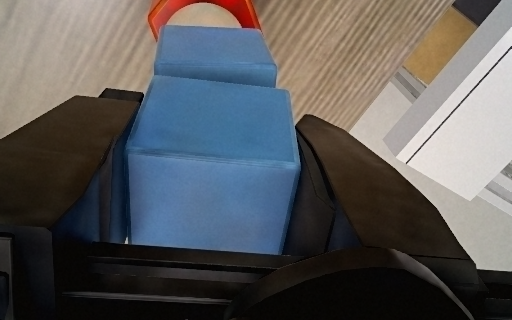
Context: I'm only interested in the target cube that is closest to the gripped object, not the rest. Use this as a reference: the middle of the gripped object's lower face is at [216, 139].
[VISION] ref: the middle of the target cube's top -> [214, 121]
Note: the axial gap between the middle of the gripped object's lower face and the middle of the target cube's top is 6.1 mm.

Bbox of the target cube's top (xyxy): [152, 60, 279, 172]
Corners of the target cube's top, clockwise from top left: [152, 60], [279, 64], [267, 172], [155, 172]
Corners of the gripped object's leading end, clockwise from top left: [151, 72], [290, 88], [270, 195], [150, 184]
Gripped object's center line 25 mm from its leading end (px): [208, 210]
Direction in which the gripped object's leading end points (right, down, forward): [-0.01, -0.57, 0.82]
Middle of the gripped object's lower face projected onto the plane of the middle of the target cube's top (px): [214, 127]
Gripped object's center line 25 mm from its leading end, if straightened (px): [223, 203]
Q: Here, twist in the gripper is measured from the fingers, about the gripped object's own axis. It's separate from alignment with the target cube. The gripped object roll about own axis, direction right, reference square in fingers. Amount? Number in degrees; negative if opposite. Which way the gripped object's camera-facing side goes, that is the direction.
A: -1
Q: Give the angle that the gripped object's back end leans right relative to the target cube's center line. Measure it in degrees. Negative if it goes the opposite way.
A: -7
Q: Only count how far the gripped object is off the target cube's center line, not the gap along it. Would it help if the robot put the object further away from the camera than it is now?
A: No
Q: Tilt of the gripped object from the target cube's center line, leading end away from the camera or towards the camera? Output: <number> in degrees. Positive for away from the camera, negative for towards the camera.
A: -3
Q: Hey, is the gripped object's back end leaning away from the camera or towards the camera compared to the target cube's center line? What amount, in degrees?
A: Away, 3°
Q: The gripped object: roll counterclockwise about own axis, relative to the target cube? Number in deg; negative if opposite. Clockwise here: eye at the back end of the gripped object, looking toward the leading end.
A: -3
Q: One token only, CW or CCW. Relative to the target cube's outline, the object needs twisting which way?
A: CCW
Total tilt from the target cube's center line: 7°
